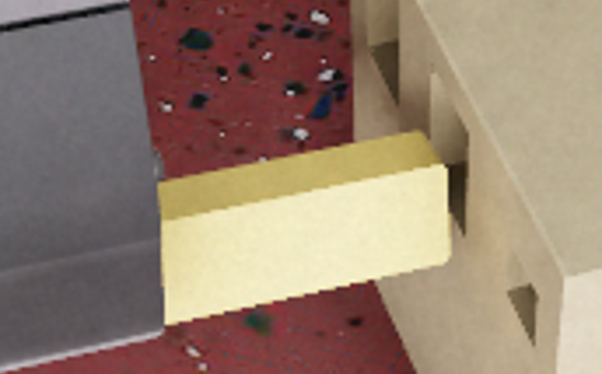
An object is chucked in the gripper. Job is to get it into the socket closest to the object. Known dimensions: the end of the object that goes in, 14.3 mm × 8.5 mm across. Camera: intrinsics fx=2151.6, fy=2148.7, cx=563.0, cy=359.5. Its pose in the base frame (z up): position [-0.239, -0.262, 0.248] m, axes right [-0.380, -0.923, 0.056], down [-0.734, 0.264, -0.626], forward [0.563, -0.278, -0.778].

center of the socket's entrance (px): (448, 152)
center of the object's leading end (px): (437, 195)
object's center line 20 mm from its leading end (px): (279, 229)
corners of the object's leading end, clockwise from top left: (423, 129), (446, 163), (450, 261), (428, 226)
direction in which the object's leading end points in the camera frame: [0.93, -0.22, 0.30]
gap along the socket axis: 3 mm
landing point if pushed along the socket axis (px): (458, 190)

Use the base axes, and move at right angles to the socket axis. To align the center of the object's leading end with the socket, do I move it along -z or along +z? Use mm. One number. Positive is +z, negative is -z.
3

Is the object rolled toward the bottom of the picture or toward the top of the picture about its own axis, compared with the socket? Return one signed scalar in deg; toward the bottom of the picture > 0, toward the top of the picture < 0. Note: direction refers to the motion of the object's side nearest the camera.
-14

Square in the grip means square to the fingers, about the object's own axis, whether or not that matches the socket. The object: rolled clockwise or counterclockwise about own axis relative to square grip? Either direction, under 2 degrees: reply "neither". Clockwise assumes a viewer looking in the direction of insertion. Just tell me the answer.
counterclockwise

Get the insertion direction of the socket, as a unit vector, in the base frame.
[0.00, -1.00, 0.00]

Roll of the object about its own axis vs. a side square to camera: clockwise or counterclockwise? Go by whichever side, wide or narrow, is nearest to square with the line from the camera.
clockwise

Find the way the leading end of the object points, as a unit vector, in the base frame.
[-0.02, -1.00, -0.04]

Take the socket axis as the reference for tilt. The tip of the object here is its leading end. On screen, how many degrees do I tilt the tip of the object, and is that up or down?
2°, up

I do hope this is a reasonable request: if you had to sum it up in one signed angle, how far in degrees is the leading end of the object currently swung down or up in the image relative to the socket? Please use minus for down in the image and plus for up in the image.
-2°
